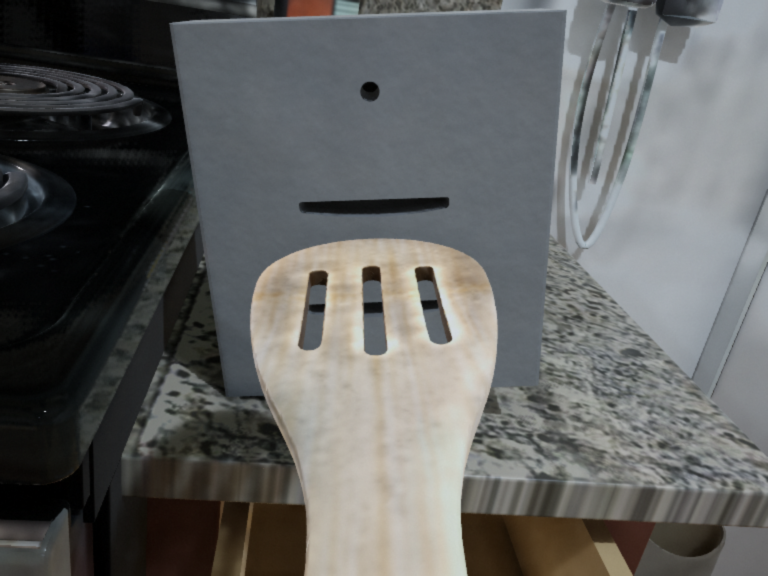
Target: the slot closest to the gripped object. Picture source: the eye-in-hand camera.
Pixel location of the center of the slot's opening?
(374, 208)
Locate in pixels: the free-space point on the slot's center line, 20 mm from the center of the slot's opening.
(374, 224)
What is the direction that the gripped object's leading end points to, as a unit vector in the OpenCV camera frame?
[-0.03, -0.38, 0.92]
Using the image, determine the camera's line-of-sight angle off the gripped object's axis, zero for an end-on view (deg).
19
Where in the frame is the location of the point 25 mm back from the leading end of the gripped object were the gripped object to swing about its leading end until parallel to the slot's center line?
(370, 276)
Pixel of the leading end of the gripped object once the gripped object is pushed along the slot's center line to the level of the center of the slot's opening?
(370, 191)
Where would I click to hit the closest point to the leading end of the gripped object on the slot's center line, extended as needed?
(375, 263)
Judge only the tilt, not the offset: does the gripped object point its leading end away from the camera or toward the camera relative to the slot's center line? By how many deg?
1° away
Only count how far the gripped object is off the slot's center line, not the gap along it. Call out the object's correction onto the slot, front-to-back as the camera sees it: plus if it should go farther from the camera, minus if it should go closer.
+6.5 mm
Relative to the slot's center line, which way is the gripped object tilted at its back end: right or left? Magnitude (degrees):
1° right
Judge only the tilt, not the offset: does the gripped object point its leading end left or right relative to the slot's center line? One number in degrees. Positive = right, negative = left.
-1
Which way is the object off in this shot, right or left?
It's off to the left.
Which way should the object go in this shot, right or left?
It should go right.
